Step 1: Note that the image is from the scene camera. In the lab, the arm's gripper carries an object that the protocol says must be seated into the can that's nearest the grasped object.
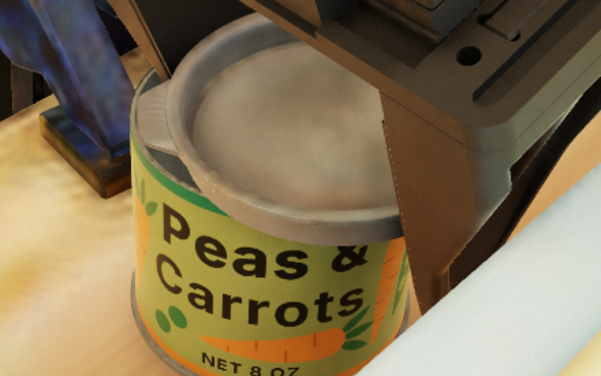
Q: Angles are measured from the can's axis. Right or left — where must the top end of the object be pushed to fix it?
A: It must be pushed to the right.
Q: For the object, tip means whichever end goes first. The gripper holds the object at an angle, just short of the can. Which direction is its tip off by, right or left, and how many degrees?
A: Right, 3 degrees
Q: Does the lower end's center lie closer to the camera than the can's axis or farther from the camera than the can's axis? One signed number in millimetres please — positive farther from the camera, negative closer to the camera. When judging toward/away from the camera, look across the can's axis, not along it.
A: -14.7
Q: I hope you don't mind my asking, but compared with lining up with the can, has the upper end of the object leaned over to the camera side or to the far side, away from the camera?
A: Camera side
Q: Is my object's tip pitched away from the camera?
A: Yes.
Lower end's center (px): [332, 136]
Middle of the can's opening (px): [280, 111]
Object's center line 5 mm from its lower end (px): [333, 117]
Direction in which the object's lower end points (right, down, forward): [0.05, 0.76, 0.65]
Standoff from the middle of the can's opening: 5.9 mm
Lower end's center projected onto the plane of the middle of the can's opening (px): [330, 159]
